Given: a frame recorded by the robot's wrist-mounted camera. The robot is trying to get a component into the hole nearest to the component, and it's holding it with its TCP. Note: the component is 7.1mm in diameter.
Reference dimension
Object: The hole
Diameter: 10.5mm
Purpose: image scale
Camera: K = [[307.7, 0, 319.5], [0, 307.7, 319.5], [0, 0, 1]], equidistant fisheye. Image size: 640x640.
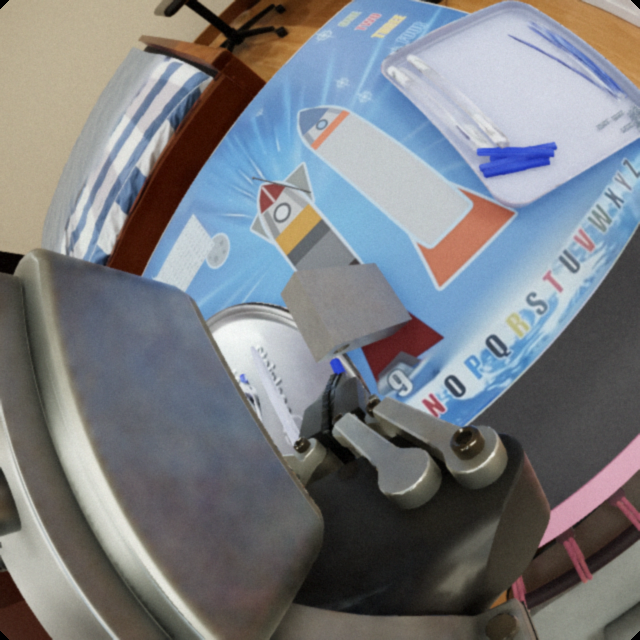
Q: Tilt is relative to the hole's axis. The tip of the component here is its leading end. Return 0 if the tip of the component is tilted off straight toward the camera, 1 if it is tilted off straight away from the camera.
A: 1
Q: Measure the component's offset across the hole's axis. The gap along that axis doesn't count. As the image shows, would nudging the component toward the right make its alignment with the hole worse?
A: No
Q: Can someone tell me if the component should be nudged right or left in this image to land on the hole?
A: It should be nudged right.
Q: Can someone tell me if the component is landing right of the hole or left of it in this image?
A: It's landing left of it.
